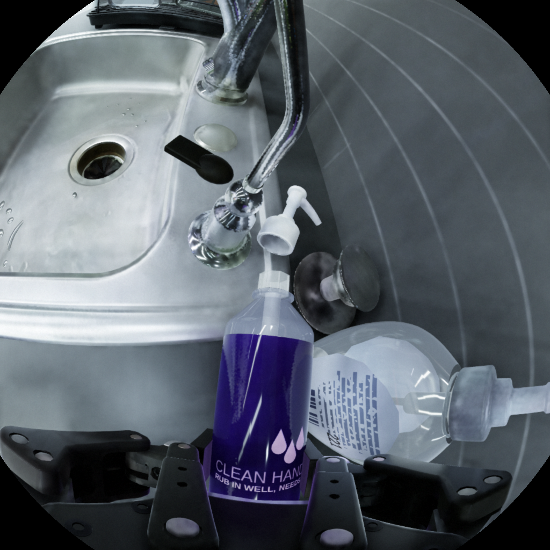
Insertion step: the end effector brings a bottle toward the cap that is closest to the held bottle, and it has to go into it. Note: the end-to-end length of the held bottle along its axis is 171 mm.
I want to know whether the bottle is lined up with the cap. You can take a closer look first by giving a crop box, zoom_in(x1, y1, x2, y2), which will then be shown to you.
zoom_in(170, 210, 350, 390)
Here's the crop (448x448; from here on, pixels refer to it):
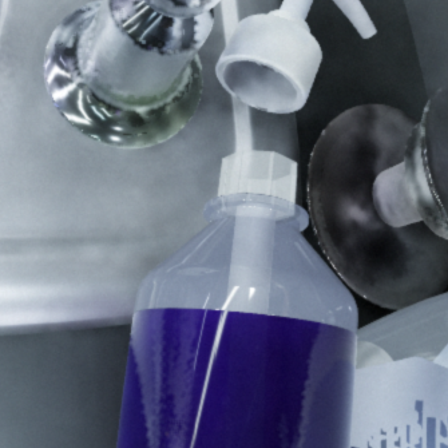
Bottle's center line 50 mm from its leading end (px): [239, 384]
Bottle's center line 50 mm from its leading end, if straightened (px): [176, 368]
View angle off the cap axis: 59°
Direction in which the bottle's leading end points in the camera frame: [0.09, -0.90, 0.43]
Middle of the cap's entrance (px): [259, 86]
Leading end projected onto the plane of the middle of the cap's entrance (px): [288, 99]

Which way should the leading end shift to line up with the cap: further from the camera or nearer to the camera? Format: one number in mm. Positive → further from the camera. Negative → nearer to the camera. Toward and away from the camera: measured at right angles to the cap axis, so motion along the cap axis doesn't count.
-0.5

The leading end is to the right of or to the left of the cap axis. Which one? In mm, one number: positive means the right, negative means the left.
+7.9
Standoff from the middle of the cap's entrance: 19.9 mm

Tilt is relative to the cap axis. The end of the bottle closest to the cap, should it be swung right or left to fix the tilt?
It should be swung right.

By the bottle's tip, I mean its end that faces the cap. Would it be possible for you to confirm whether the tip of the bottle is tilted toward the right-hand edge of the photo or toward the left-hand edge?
It is tilted toward the left-hand edge.
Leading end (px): [260, 167]
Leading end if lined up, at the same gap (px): [229, 153]
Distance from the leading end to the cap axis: 8.0 mm
